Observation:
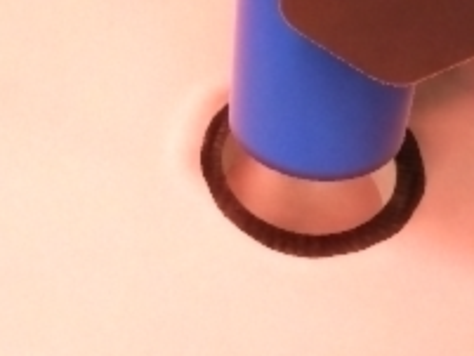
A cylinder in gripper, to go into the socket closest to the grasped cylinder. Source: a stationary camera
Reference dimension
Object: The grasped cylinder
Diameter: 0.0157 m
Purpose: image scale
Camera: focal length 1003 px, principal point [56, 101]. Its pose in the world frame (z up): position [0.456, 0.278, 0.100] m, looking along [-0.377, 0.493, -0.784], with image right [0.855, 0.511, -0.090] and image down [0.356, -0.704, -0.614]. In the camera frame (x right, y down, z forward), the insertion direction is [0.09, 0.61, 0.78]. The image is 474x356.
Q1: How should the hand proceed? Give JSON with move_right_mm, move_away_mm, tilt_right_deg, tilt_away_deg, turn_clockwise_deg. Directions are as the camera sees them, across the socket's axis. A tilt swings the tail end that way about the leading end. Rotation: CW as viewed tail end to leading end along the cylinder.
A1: {"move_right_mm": 0.0, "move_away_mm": 2.0, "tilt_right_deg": 2, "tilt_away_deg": -10, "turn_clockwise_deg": 0}
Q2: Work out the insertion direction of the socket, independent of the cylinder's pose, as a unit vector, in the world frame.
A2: [0.00, 0.00, -1.00]
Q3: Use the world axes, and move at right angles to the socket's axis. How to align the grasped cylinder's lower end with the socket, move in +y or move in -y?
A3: +y
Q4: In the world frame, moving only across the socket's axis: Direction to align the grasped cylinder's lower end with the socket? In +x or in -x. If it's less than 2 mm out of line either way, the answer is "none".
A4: none
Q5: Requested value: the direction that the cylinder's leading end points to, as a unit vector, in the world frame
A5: [0.08, -0.17, -0.98]
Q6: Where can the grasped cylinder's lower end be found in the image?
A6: [314, 123]
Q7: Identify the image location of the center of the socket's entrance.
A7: [308, 160]
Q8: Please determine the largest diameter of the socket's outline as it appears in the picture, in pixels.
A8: 176 px
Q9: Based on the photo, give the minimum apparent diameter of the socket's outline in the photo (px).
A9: 139 px
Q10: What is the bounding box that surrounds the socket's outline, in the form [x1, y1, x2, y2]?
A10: [221, 93, 396, 234]
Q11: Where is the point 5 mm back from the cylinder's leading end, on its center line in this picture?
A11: [320, 82]
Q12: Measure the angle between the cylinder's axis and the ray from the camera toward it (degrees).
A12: 48°
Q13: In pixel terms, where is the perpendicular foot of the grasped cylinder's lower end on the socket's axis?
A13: [318, 107]
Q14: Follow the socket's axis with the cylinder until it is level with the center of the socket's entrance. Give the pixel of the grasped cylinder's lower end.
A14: [305, 176]
